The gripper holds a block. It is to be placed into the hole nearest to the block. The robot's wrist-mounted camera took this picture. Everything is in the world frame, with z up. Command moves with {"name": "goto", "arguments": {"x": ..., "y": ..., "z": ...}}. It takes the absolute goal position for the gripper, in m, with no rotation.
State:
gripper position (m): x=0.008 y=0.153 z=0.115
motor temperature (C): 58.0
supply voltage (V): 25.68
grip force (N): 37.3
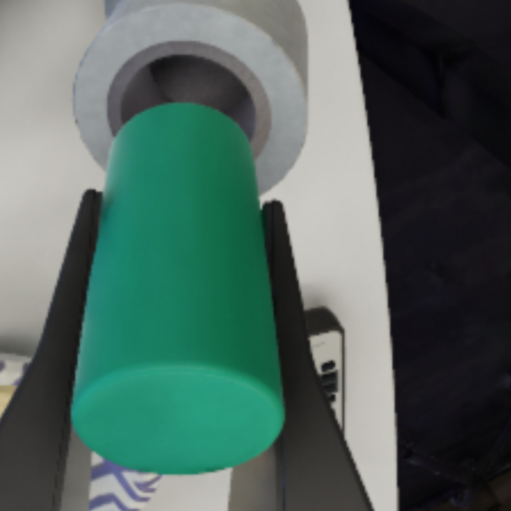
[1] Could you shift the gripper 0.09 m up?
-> {"name": "goto", "arguments": {"x": 0.008, "y": 0.153, "z": 0.205}}
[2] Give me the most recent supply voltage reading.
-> 25.68 V
